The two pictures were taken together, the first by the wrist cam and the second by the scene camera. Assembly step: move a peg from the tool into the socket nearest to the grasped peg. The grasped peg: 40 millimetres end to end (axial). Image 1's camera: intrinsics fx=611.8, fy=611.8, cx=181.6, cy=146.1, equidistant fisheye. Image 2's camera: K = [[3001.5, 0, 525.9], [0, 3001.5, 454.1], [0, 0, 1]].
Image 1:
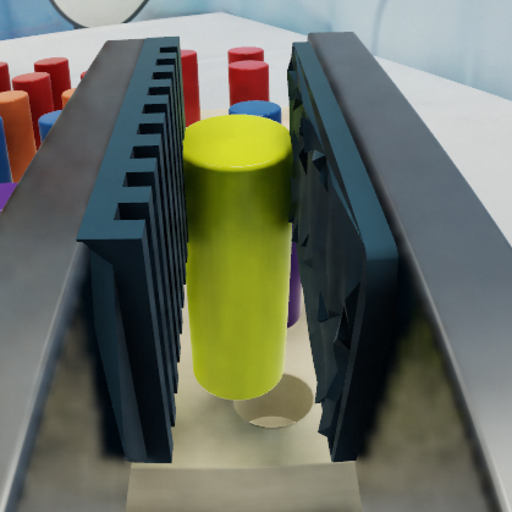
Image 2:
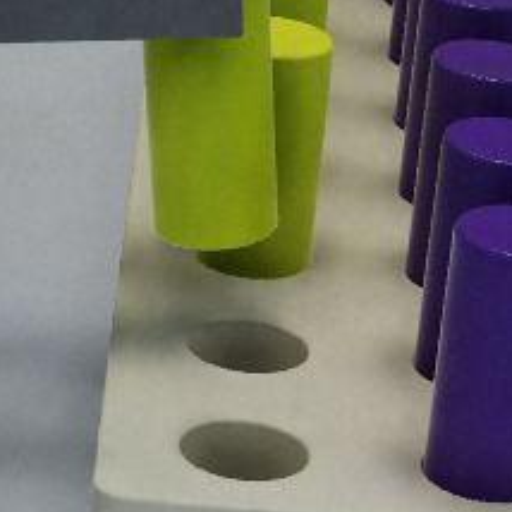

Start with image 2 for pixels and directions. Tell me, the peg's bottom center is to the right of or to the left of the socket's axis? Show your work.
Bottom at [215, 226], socket at [248, 345]
Gap along the axis ≈ 11.9 mm
Pushed straight in, it lands at [207, 320]
Its miss has a component of 43.3 px to the left
Scale that way ≈ 8.61 px/mm
Offset = 43.3 / 8.61 = 5.0 mm
Answer: left
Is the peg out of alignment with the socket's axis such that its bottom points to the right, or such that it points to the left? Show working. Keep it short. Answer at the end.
Bottom at [215, 226]
20 mm back along its center line: [207, 63]
If it were straight, that would be at [230, 63]
The difference has a component of 23.0 px to the left
At about 8.93 px/mm, that's 23.0 / 8.93 = 2.6 mm
Its top leans asin(2.6 / 20) = 7° that way, so its bottom points to the right
Answer: right
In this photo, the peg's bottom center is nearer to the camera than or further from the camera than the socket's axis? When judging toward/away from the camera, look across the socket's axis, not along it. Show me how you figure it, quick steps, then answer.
Image 2: bottom at [215, 226], socket at [248, 345]
Image 1: bottom at [238, 366], socket at [273, 397]
Let g be the gap along the axis, d the offset away from image 2's camera, and s the offset to the right in image 2
s ≈ -5.0 mm
In image 2 it looks 13.3 mm out along the axis: 0.91 g + 0.42 d = 13.3
In image 1 it looks -5.6 mm across the axis (right is positive): -1.0 d - 0.06 s = -5.6
Solving: g = 11.9 mm, d = 5.9 mm
Answer: further
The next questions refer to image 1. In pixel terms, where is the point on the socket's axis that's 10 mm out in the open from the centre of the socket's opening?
[274, 355]
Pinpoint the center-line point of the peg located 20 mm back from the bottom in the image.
[237, 270]
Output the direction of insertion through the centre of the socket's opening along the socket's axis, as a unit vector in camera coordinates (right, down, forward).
[0.06, 0.94, 0.34]
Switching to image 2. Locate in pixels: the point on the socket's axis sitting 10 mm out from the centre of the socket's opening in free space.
[256, 266]
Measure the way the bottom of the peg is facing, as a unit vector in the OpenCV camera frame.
[0.00, 0.89, 0.46]
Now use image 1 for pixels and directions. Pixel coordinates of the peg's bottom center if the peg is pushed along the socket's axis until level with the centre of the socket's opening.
[239, 418]
